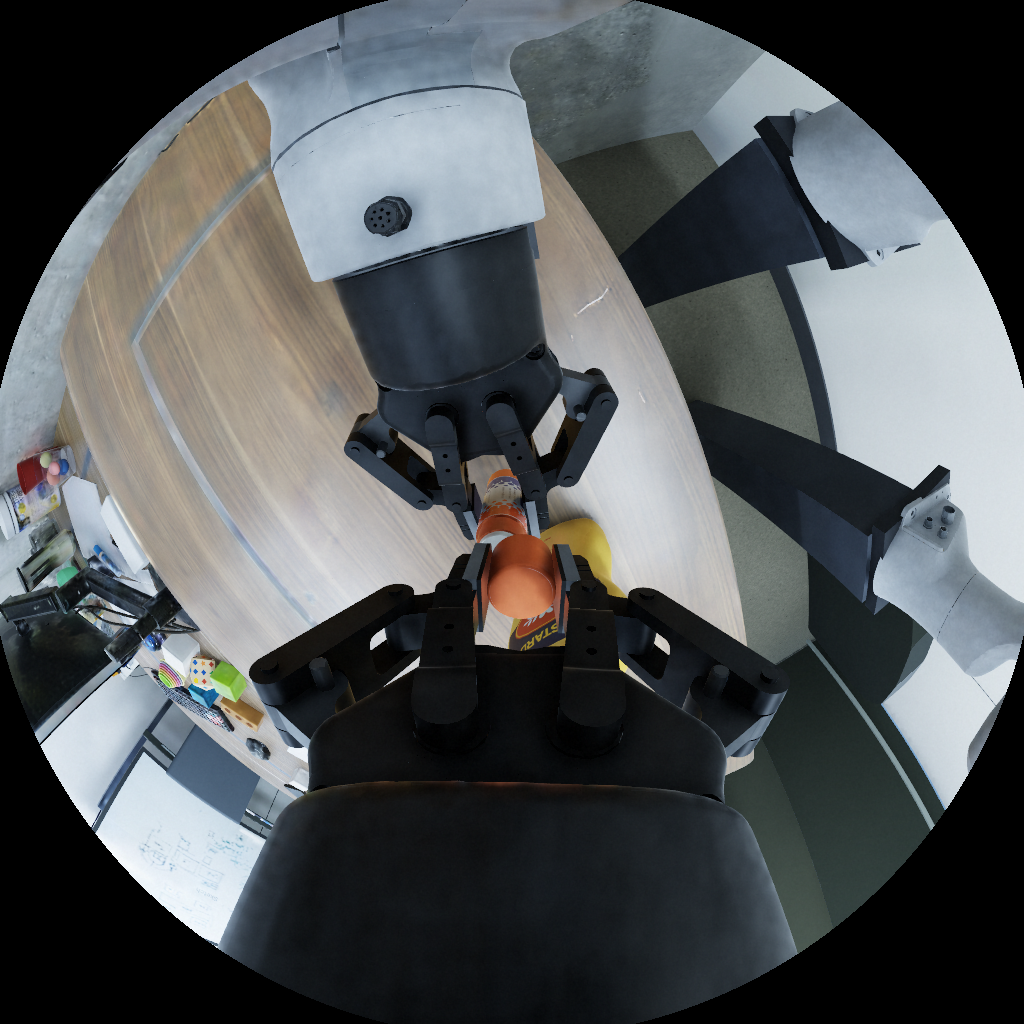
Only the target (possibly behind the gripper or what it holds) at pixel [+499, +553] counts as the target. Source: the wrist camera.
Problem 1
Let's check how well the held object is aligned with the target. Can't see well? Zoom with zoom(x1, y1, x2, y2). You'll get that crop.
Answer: zoom(440, 490, 590, 640)
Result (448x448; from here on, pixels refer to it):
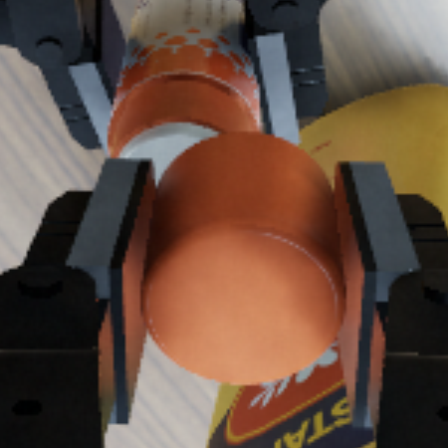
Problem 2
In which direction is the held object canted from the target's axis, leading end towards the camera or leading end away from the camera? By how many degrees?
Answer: 0 degrees
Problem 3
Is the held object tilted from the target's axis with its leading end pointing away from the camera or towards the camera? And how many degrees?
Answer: 0 degrees
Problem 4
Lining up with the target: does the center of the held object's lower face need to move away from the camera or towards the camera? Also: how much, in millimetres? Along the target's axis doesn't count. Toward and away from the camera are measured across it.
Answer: 6.2 mm away
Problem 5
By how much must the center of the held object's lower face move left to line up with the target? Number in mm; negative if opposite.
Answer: 10.3
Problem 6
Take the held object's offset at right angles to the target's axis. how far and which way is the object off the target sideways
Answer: 10.3 mm right
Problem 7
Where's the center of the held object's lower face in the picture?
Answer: [244, 212]
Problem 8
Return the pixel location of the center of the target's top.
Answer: [179, 191]
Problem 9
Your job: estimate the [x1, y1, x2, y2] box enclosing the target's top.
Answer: [111, 130, 247, 248]
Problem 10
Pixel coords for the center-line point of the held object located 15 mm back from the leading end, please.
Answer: [243, 269]
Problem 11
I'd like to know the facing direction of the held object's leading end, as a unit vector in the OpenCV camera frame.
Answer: [0.03, -0.41, 0.91]
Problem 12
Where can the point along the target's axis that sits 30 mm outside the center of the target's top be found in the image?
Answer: [167, 299]
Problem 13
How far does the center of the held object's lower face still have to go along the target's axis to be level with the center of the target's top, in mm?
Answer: 15.6 mm
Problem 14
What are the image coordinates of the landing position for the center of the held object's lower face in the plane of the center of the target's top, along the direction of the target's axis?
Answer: [244, 161]
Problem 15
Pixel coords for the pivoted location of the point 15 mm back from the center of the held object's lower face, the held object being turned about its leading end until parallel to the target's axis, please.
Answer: [244, 269]
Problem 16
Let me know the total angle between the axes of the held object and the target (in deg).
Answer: 0
